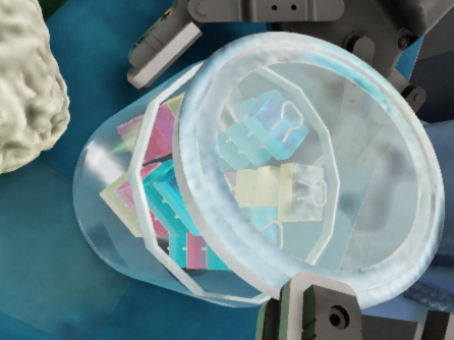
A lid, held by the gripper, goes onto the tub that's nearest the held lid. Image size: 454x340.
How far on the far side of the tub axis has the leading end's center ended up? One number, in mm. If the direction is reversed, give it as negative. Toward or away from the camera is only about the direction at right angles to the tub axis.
+5
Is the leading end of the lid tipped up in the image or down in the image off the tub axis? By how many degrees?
20.2° down
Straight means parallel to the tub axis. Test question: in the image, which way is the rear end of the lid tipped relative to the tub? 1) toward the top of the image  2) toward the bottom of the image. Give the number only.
1
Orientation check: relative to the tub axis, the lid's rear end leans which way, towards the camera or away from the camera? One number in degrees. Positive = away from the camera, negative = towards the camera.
-10.6
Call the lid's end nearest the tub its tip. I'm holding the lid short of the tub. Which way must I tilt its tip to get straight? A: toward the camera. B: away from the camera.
A
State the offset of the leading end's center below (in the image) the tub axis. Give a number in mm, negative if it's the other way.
-2
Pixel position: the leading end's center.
[322, 164]
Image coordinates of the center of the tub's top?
[258, 178]
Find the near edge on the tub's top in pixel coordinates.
[137, 196]
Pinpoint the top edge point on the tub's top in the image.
[241, 58]
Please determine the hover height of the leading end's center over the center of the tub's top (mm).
31
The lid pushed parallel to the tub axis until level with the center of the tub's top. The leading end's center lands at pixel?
[267, 172]
